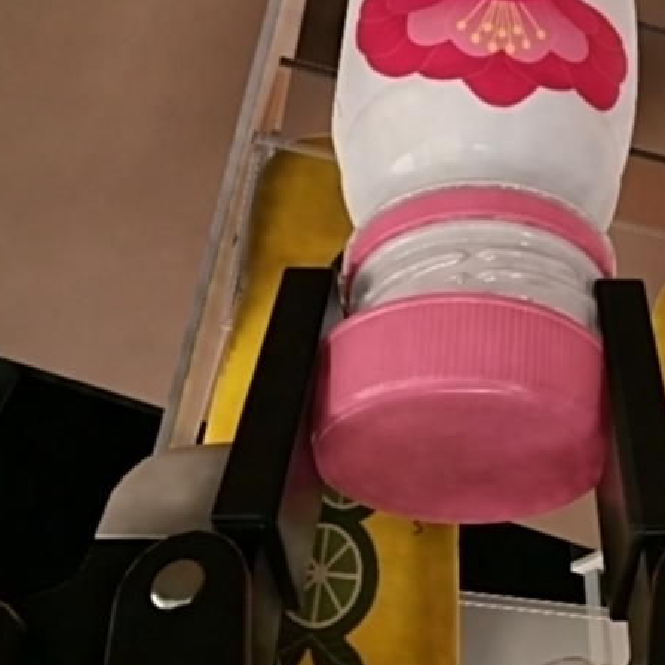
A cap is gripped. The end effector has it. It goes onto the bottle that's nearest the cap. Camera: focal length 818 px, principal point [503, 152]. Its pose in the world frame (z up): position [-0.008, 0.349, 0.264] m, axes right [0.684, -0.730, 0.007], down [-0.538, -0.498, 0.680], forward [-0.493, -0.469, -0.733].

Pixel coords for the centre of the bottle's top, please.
[478, 368]
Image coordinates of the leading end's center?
[464, 381]
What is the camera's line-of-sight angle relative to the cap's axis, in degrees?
59.8°
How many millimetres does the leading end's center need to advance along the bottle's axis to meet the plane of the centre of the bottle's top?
2.4 mm
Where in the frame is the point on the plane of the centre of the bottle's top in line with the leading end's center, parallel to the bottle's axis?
[464, 366]
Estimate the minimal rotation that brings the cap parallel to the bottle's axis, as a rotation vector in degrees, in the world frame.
[0, 1, 0]
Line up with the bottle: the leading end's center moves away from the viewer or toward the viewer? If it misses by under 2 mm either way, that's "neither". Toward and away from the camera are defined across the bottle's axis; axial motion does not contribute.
neither
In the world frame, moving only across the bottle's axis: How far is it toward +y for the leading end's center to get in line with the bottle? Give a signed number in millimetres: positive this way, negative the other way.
-1.8
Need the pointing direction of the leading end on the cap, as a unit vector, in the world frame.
[0.02, 0.01, -1.00]
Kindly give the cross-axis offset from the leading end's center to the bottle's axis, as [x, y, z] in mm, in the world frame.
[0.8, -1.8, 0.0]
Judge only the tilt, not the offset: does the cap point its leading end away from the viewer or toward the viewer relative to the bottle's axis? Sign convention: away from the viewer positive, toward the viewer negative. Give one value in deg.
-1.3
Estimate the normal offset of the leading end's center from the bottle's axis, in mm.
1.9 mm
